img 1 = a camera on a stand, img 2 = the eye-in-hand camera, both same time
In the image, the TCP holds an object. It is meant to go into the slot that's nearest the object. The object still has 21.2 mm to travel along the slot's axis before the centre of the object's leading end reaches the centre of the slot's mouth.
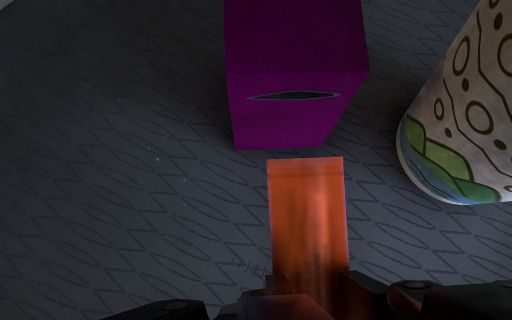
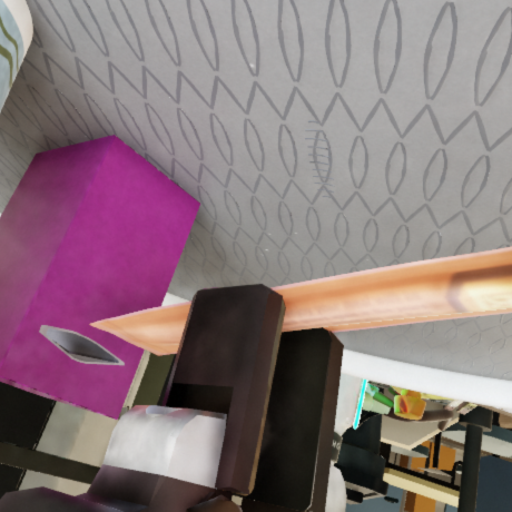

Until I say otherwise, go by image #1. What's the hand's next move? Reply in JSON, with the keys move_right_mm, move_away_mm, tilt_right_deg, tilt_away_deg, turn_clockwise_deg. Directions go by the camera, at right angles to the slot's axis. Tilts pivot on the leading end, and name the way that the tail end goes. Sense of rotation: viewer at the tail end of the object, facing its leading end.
{"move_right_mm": -2.3, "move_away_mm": -4.5, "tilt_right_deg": 2, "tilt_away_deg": -11, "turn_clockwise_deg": 0}
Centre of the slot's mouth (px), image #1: x=292, y=95
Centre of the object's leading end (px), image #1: x=304, y=157
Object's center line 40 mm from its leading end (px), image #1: x=311, y=277
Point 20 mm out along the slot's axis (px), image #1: x=297, y=151
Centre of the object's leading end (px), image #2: x=125, y=340
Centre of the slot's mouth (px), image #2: x=83, y=349
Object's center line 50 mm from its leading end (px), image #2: x=274, y=318
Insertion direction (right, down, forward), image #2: [-0.76, 0.08, 0.65]
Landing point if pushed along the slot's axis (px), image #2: x=82, y=333
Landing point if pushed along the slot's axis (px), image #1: x=299, y=100
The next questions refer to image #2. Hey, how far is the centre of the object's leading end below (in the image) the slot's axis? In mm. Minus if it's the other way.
-4.6
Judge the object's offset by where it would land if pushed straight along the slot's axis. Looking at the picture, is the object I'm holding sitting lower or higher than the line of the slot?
higher
